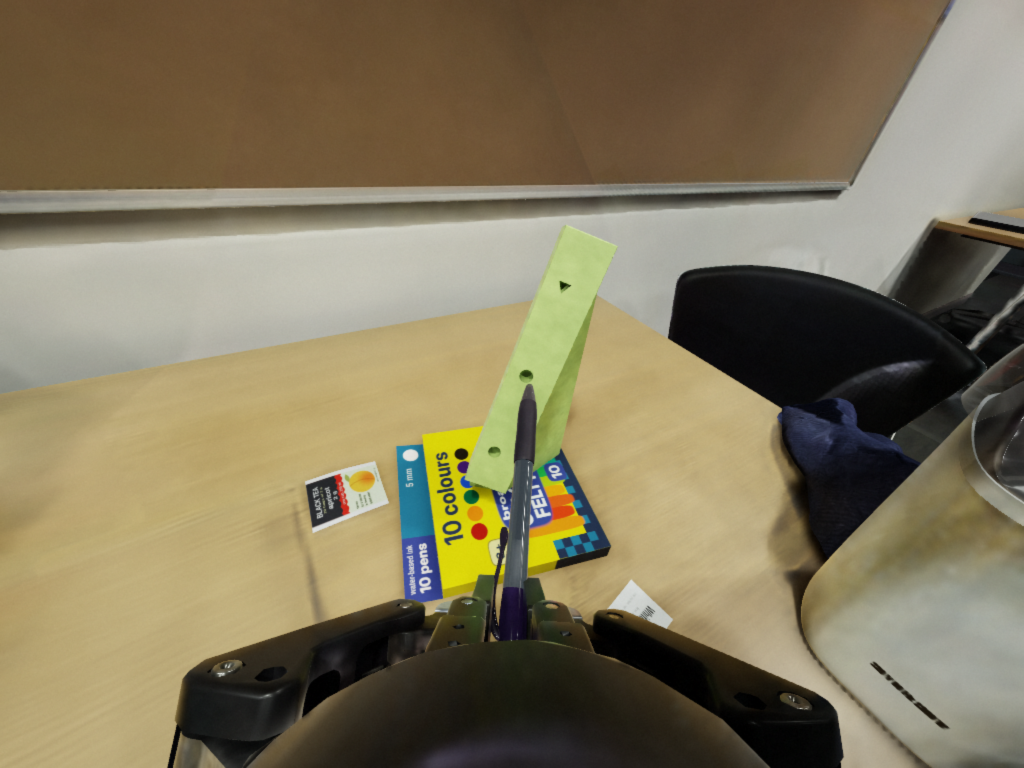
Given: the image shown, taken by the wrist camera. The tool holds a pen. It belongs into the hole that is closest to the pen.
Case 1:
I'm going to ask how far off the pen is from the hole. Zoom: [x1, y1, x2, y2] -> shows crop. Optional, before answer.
[480, 340, 580, 440]
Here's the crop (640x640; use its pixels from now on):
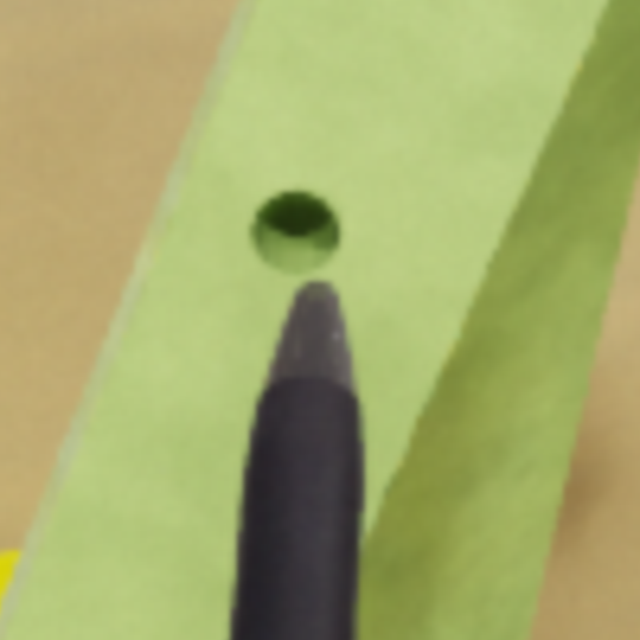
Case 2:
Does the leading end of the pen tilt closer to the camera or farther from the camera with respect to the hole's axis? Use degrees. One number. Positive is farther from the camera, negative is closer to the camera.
-29
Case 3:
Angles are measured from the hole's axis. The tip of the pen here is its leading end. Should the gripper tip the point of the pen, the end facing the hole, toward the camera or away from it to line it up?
Away from it
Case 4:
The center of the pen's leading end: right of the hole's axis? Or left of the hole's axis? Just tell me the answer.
Right
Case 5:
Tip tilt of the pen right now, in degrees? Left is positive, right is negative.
-3°
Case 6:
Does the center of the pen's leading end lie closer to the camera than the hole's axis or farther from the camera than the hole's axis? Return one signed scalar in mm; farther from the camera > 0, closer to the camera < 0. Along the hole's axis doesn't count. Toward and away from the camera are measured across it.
-5.5
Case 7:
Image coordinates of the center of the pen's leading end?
(317, 291)
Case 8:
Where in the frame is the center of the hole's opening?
(295, 233)
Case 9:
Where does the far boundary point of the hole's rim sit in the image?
(295, 274)
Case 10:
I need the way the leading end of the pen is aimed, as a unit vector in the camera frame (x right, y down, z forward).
[0.09, -0.76, 0.64]
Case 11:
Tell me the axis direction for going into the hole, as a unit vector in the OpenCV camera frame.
[0.05, -0.35, 0.94]
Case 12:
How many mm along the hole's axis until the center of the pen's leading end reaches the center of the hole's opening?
32.4 mm
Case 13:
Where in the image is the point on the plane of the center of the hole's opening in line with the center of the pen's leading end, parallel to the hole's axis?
(318, 185)
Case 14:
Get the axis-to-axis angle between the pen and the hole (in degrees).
29°
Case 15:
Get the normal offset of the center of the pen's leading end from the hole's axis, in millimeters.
6.0 mm
